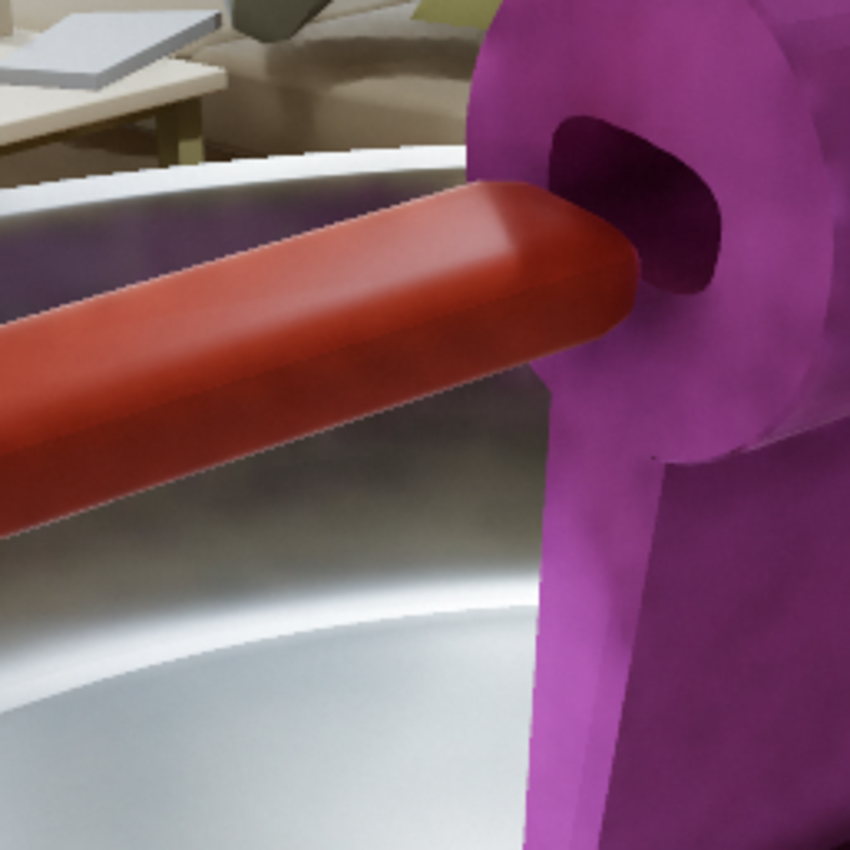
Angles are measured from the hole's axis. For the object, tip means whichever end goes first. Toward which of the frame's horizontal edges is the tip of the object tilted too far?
Toward the top edge

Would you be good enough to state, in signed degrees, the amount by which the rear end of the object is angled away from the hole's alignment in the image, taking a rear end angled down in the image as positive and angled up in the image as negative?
+3°

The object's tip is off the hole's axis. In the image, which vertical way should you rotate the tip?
Down

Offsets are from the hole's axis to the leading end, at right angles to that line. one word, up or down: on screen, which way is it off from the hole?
down

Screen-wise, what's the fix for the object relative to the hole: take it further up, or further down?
Take it further up on the screen.

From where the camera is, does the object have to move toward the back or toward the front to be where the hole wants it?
front

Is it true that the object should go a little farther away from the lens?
No

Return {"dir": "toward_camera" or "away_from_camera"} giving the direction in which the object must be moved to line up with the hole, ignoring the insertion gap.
{"dir": "toward_camera"}
